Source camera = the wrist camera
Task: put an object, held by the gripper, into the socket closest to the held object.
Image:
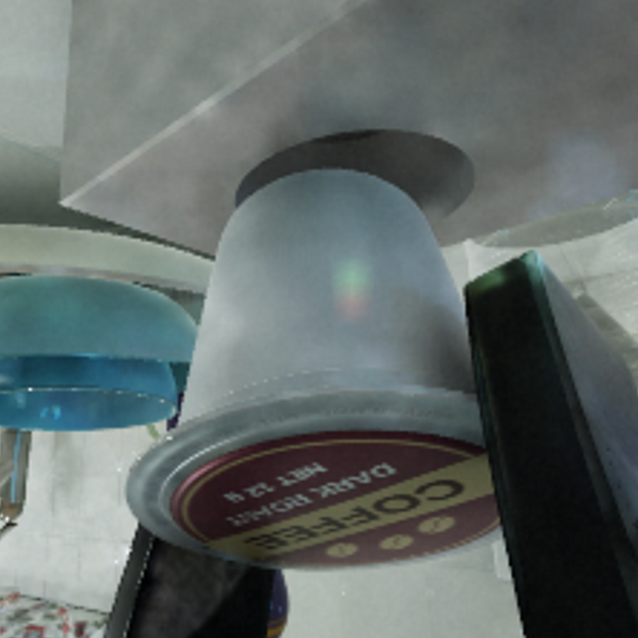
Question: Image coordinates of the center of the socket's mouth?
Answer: x=352, y=201
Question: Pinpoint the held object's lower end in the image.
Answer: x=324, y=257
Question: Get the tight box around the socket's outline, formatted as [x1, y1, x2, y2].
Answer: [234, 129, 475, 247]
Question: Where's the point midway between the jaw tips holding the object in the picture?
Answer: x=349, y=386
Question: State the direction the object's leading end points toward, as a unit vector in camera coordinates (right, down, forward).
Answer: [-0.02, -0.75, 0.66]
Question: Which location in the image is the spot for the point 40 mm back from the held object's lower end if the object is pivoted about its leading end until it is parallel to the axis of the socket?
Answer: x=342, y=492
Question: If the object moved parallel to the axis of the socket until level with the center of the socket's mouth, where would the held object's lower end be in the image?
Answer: x=321, y=213
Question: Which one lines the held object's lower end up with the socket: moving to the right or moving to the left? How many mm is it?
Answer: right, 5.8 mm
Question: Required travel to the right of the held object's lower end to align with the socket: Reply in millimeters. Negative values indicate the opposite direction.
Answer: 5.8
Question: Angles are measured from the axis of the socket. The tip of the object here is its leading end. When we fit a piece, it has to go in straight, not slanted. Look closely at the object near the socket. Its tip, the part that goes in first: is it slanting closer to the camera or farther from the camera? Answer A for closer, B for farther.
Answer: B
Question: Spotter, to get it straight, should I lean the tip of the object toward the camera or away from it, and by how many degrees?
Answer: Toward the camera, 27°
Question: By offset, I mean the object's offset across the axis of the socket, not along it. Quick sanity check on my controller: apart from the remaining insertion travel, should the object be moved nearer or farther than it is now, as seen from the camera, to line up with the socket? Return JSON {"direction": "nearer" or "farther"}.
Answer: {"direction": "nearer"}
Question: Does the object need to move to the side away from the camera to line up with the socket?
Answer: No
